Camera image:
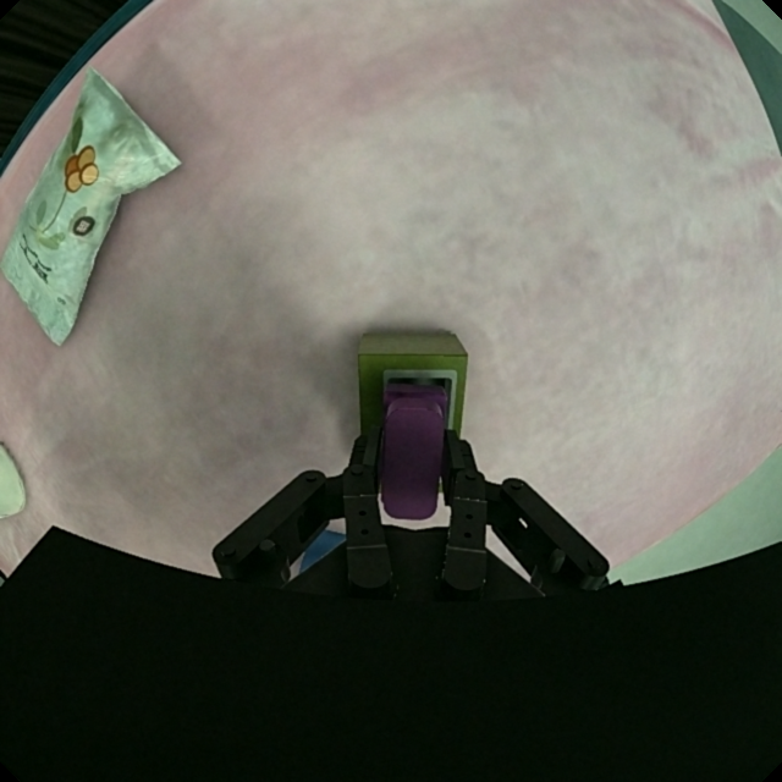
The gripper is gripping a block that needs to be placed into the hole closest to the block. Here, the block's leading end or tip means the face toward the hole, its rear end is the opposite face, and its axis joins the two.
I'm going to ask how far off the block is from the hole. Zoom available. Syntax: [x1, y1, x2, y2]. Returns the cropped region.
[320, 290, 530, 500]
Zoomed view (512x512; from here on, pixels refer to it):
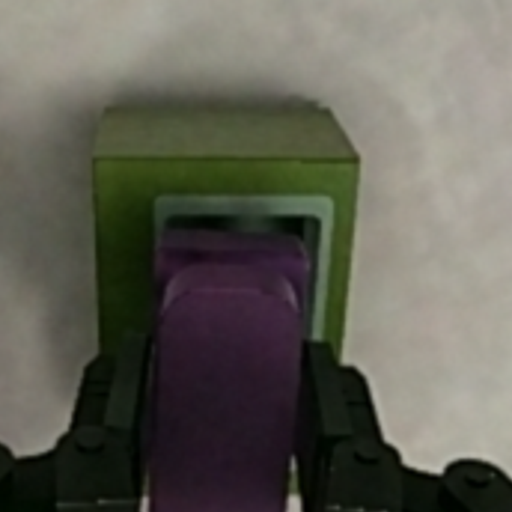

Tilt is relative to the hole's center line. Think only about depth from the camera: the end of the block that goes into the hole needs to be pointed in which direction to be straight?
Toward the camera

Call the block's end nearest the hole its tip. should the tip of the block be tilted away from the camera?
no

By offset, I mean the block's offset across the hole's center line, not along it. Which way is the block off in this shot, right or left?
It's off to the left.

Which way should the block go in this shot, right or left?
It should go right.

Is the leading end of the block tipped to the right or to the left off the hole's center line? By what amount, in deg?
1° right

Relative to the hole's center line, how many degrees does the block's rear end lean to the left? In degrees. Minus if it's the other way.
1

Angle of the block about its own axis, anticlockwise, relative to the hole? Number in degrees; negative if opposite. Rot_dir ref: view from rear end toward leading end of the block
-1

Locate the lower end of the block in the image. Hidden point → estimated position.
[223, 365]

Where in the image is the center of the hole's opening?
[238, 346]

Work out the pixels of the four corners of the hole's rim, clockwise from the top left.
[164, 214], [322, 215], [300, 456], [164, 458]

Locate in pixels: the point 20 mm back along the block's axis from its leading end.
[224, 400]

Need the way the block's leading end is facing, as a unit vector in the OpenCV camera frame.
[0.04, -0.23, 0.97]

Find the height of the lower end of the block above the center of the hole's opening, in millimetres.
7.7

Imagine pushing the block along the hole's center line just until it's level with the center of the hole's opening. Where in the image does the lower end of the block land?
[221, 348]
